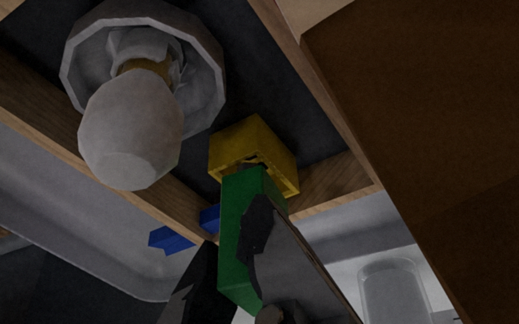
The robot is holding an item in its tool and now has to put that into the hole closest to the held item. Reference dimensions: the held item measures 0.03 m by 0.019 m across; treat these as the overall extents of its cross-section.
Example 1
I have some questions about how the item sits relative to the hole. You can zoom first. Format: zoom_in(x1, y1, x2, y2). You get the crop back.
zoom_in(100, 54, 370, 324)
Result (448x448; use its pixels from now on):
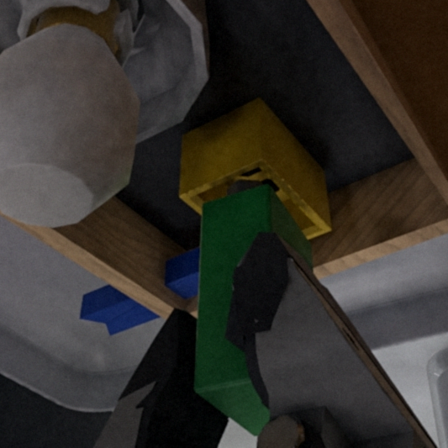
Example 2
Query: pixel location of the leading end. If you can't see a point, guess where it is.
[256, 201]
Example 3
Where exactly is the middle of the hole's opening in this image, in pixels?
[258, 214]
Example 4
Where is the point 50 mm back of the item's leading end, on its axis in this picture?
[260, 381]
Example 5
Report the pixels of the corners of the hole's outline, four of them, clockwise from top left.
[190, 198], [260, 167], [321, 229], [256, 254]
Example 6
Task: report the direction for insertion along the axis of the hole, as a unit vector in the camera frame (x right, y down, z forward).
[-0.04, -0.76, 0.65]
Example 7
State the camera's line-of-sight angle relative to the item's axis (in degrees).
52°
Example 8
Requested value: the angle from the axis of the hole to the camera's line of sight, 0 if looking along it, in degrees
53°
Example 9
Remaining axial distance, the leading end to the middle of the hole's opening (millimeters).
3 mm
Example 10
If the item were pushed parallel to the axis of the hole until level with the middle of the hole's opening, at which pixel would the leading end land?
[255, 192]
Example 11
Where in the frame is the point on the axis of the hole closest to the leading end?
[258, 223]
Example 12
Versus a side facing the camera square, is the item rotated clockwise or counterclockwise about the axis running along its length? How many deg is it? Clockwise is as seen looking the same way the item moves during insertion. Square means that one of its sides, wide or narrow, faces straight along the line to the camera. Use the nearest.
Counterclockwise, 23°
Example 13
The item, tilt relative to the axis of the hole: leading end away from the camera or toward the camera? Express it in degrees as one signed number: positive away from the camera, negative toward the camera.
0
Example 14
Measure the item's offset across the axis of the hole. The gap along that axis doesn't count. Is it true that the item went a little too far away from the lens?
No
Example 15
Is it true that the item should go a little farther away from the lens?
Yes
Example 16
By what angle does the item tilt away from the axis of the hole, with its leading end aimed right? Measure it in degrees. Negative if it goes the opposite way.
1
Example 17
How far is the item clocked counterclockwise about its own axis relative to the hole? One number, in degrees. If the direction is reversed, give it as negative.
-8
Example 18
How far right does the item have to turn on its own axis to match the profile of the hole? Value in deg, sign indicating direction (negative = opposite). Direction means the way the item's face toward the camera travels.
-8
